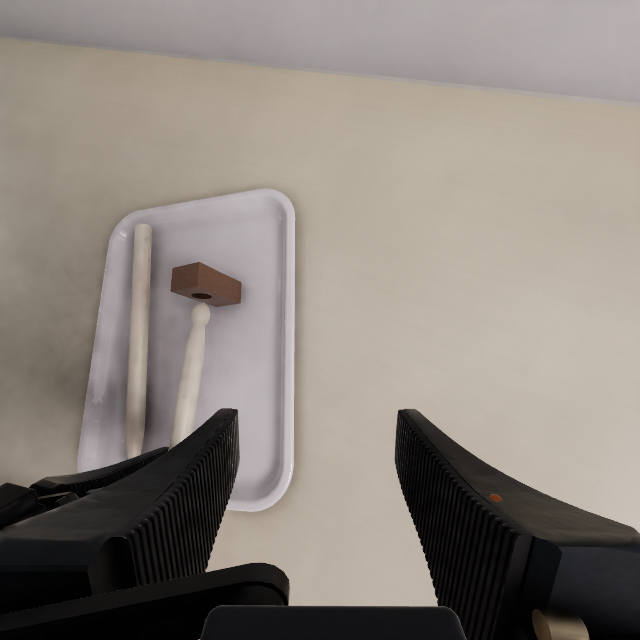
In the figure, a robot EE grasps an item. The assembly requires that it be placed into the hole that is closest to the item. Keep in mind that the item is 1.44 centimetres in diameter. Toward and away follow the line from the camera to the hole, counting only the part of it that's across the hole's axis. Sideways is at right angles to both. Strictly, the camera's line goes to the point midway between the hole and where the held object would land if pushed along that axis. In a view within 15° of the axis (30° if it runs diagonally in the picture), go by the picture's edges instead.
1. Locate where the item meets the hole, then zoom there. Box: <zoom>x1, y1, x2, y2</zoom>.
<zoom>160, 260, 260, 360</zoom>
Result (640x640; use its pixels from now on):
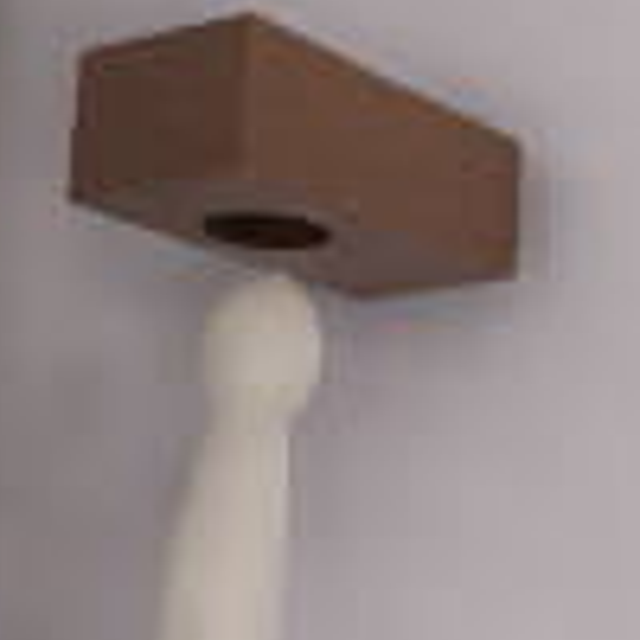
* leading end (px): (269, 274)
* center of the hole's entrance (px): (266, 231)
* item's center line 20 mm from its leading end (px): (244, 436)
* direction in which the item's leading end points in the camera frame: [0.07, -0.97, 0.22]
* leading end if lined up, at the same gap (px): (262, 283)
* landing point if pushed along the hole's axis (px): (273, 222)
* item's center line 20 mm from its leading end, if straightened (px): (257, 436)
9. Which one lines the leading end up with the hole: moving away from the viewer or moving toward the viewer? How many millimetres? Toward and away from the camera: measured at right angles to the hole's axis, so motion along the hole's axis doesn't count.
Unclear from this view: somewhere between 3.0 mm toward and 9.0 mm away. I'd look again from closer, or from another side.
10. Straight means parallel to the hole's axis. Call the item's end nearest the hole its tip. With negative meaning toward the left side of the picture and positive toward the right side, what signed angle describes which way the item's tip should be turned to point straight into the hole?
-4°
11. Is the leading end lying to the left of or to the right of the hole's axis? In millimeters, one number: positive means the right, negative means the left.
0.8
